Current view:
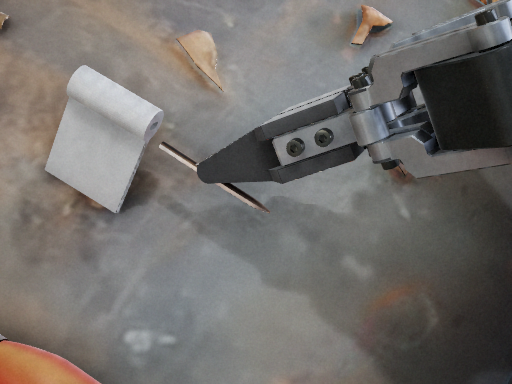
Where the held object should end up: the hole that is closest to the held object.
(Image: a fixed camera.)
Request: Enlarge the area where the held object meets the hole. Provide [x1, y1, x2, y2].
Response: [110, 90, 210, 190]
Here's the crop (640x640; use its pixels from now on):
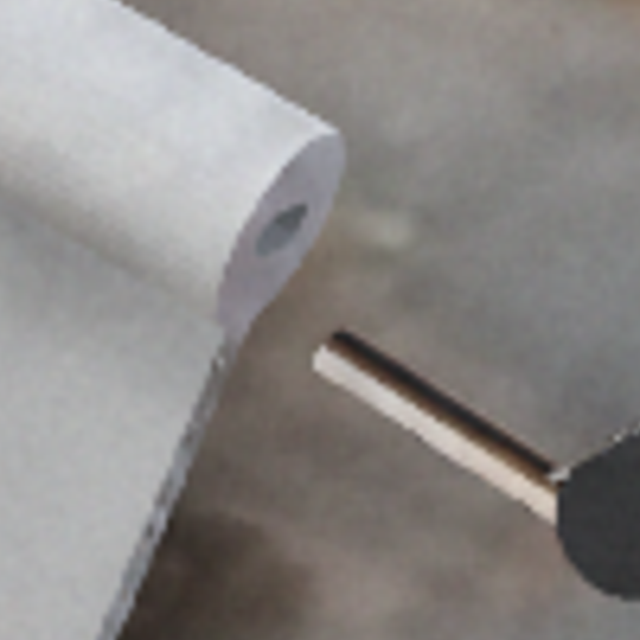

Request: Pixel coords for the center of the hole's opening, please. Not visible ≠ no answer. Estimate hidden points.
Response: [280, 231]

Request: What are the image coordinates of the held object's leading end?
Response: [328, 345]

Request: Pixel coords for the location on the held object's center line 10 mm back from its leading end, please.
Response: [477, 439]

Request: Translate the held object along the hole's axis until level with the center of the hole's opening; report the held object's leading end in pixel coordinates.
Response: [264, 307]

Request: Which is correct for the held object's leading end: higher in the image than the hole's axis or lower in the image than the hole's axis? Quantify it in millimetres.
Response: lower, 4.0 mm

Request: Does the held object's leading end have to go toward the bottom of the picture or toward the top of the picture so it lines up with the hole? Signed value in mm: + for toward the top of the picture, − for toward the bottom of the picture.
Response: 4.0

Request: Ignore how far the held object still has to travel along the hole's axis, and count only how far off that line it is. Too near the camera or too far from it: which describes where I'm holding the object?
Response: Too far from it.

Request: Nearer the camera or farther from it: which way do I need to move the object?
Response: Nearer the camera.
